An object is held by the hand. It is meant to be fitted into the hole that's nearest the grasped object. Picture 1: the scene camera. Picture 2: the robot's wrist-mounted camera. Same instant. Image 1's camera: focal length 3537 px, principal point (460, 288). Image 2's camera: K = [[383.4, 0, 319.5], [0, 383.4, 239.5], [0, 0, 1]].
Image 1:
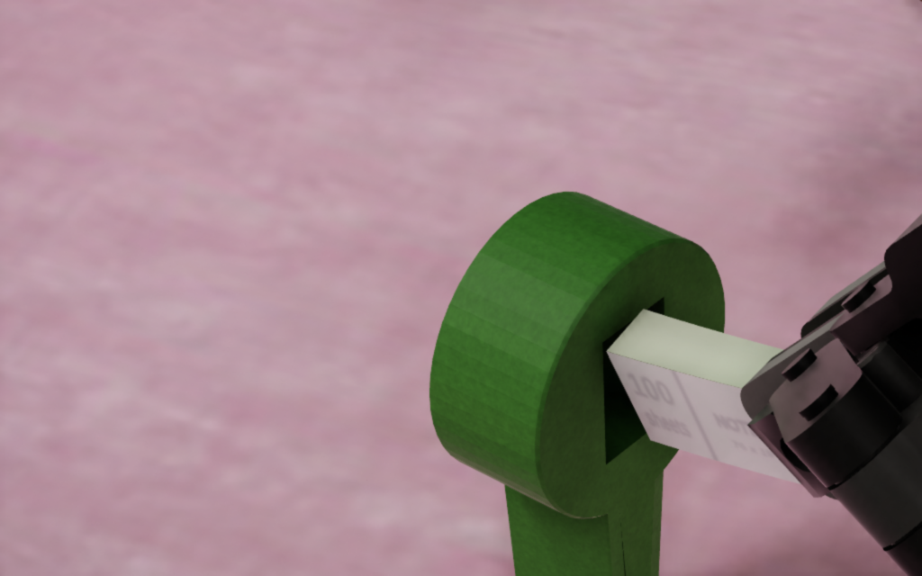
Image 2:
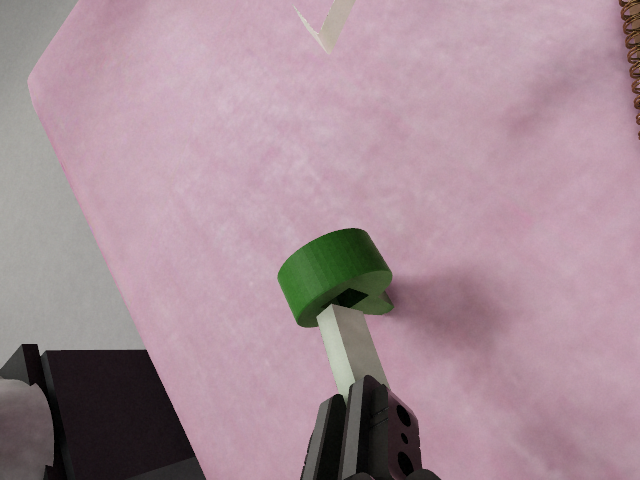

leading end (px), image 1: (646, 375)
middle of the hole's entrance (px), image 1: (634, 381)
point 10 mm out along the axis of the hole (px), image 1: (685, 405)
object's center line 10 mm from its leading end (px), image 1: (695, 387)
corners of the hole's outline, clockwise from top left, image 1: (602, 342), (664, 296), (665, 418), (605, 464)
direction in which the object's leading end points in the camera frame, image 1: [-0.70, -0.17, 0.69]
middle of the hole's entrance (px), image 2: (346, 300)
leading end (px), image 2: (339, 314)
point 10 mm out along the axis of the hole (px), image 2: (356, 320)
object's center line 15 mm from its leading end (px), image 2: (351, 346)
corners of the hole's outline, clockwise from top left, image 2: (320, 307), (348, 287), (369, 294), (343, 312)
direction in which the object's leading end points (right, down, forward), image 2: [-0.28, -0.72, 0.63]
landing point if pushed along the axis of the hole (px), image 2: (334, 303)
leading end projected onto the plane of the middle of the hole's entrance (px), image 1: (620, 362)
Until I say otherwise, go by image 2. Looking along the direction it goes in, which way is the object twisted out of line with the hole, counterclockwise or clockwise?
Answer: It's twisted 14° counterclockwise out of line.
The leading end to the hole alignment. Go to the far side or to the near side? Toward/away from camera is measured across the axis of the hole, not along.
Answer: far side
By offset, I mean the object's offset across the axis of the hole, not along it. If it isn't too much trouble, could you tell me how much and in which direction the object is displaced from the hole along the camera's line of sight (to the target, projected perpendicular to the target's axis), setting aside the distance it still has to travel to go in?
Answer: 4.2 mm toward the camera
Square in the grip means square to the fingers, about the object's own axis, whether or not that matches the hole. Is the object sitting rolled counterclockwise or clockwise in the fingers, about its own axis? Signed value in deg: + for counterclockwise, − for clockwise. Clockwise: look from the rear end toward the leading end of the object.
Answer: +5
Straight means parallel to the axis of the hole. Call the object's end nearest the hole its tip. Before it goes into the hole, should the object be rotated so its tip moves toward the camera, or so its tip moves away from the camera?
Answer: It should be rotated so its tip moves toward the camera.
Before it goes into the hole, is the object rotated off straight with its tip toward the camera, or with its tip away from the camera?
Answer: It's rotated with its tip away from the camera.
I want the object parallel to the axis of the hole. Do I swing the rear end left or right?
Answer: right
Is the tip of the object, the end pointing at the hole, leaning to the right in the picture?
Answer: Yes
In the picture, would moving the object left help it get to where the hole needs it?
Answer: No
